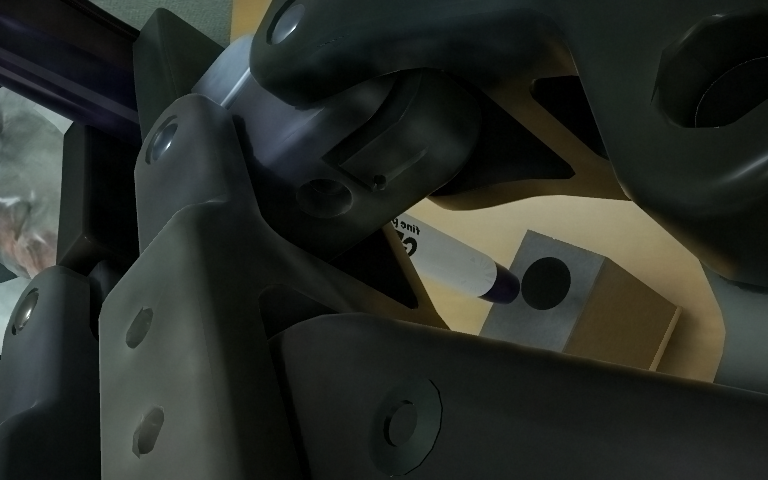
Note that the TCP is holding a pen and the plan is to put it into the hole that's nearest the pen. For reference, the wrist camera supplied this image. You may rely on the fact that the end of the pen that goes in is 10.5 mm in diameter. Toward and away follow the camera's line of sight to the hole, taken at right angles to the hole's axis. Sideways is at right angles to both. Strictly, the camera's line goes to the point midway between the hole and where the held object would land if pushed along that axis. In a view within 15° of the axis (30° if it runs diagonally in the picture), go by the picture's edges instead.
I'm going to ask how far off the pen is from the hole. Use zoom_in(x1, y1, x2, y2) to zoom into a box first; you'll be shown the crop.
zoom_in(410, 190, 600, 380)
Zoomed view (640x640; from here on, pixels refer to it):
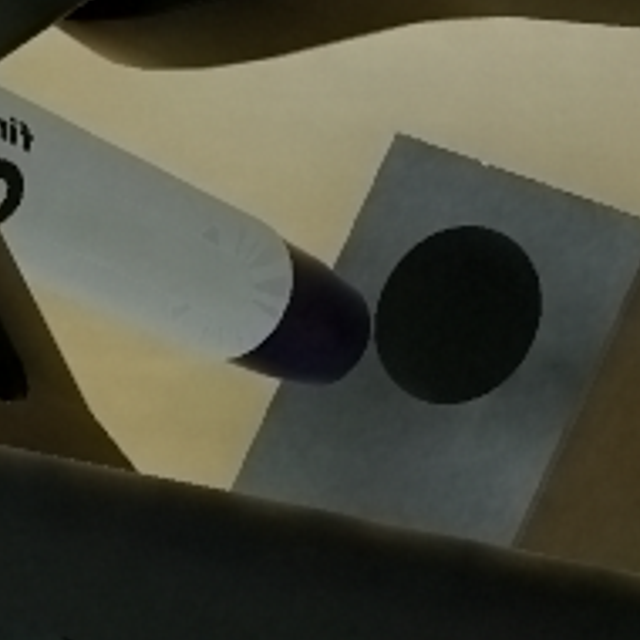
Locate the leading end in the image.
(336, 339)
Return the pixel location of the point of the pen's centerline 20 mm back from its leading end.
(184, 265)
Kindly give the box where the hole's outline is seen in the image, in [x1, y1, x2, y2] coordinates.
[374, 225, 541, 404]
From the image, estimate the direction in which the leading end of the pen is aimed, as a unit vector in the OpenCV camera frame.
[0.63, 0.30, 0.71]
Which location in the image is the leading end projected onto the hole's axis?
(395, 278)
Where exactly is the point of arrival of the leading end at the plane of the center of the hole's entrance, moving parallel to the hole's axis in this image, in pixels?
(399, 372)
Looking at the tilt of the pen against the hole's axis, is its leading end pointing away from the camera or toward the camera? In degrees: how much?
0°
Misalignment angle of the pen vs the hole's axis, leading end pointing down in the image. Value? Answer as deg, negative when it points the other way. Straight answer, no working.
-1
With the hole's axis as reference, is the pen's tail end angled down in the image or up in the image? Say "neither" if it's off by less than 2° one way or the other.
neither
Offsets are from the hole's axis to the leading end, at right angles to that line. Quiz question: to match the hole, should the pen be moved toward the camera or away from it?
Toward it
